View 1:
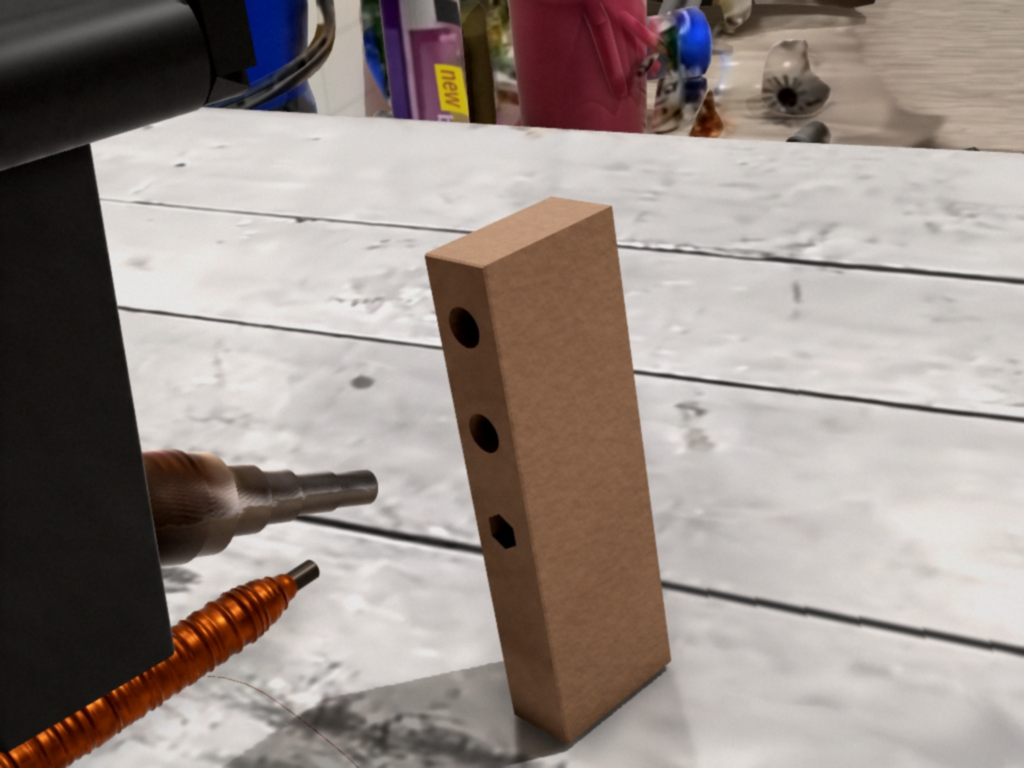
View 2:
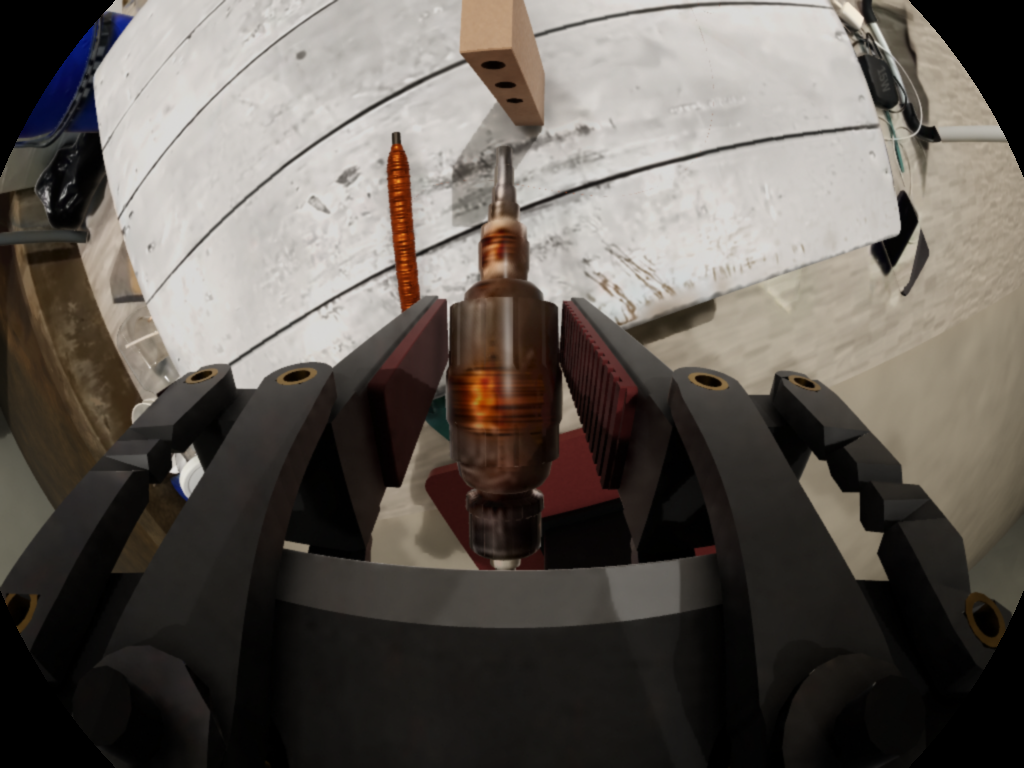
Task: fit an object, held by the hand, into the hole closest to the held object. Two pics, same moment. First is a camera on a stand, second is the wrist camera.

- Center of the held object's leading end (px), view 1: [369, 486]
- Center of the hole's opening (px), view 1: [483, 433]
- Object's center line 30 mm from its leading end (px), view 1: [220, 502]
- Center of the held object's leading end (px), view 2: [504, 148]
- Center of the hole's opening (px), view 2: [505, 85]
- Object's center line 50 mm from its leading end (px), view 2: [503, 279]
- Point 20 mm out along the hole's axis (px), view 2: [504, 134]
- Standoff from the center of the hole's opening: 26 mm
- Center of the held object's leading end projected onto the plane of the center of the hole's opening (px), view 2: [505, 82]
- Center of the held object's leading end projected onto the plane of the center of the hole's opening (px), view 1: [483, 421]
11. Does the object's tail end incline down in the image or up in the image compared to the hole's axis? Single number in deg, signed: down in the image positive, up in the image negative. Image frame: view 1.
-17
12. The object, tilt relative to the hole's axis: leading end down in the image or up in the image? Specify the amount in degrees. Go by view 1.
Down, 17°
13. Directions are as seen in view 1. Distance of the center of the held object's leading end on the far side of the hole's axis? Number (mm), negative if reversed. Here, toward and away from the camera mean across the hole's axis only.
-2
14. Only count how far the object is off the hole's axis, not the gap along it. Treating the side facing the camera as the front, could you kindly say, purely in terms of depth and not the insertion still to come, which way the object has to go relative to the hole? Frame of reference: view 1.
Toward the back
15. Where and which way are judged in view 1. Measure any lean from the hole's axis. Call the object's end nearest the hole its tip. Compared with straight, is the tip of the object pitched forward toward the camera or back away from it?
The tip is pitched back away from the camera.
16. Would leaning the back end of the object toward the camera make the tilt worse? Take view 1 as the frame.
Yes
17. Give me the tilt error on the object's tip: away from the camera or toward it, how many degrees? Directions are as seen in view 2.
Away from the camera, 24°
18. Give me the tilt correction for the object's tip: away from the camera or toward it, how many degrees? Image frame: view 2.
Toward the camera, 24°
